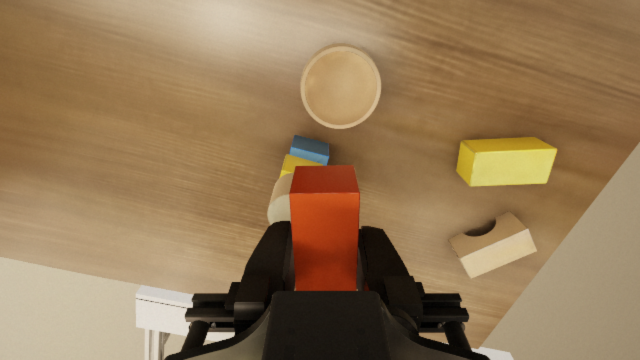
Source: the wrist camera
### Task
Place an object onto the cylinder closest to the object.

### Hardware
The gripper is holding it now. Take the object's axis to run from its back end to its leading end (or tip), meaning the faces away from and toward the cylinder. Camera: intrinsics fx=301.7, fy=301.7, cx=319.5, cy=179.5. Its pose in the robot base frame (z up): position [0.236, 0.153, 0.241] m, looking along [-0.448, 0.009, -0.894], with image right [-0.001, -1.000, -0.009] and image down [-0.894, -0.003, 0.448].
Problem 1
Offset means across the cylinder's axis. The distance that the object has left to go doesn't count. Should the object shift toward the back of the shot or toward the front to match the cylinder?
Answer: Toward the back
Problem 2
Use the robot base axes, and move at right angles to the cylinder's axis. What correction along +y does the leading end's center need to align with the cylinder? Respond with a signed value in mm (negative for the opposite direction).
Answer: 20
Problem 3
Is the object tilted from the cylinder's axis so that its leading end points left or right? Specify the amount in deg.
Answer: 0°
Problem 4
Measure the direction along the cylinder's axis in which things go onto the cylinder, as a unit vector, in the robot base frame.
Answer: [0.00, 0.00, -1.00]
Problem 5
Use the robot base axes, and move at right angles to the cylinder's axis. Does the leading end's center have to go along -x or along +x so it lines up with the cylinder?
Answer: -x
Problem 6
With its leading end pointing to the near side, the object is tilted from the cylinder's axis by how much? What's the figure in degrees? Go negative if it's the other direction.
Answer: -1
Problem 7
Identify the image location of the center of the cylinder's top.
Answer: (291, 216)
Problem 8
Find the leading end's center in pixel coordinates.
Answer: (325, 217)
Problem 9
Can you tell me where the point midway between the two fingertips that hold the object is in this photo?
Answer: (325, 236)
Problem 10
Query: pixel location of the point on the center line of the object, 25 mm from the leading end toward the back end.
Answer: (325, 247)
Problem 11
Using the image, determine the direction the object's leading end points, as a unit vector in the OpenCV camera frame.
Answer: [0.00, -0.42, 0.91]
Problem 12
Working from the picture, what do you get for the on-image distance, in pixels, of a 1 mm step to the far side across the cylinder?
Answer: 1.4
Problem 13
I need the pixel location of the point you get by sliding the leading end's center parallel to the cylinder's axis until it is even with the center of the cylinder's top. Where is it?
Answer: (325, 202)
